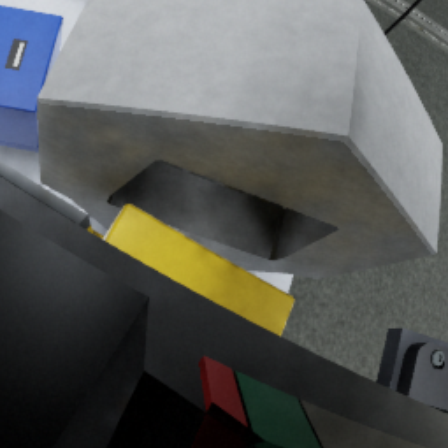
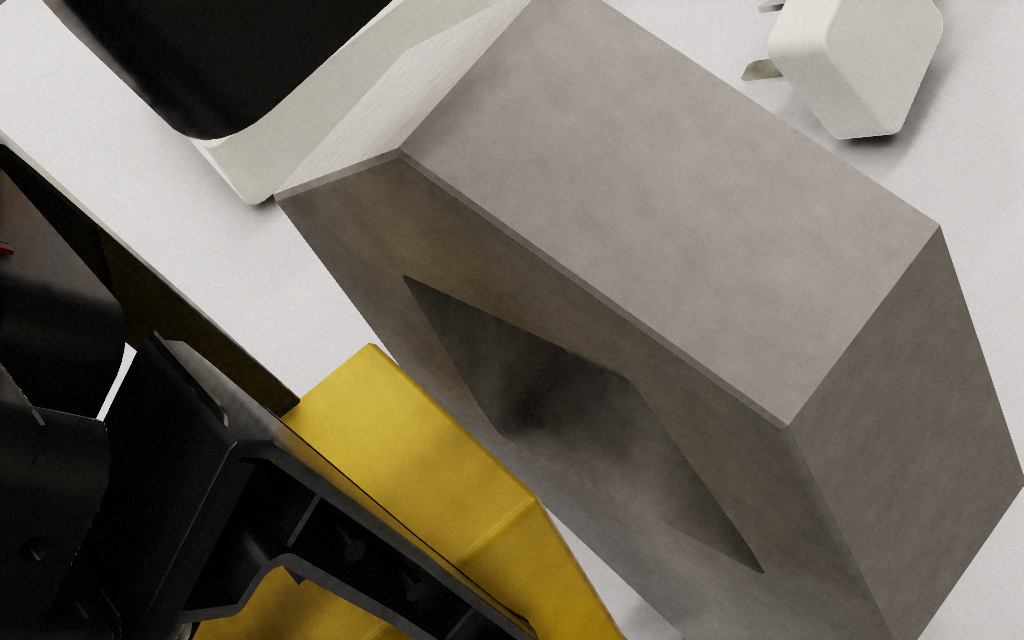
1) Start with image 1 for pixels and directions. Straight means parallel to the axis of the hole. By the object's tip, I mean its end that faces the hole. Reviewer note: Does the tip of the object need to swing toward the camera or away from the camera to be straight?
The tip needs to swing 6° toward the camera.
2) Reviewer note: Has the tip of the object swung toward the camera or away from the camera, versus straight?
The tip has swung 6° away from the camera.
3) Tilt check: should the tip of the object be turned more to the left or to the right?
left
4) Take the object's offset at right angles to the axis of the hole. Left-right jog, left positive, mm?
-4.9 mm
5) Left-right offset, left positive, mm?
4.9 mm
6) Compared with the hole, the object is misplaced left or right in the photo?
Left
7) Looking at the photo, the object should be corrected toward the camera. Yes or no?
Yes
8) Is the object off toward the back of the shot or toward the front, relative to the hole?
Toward the back
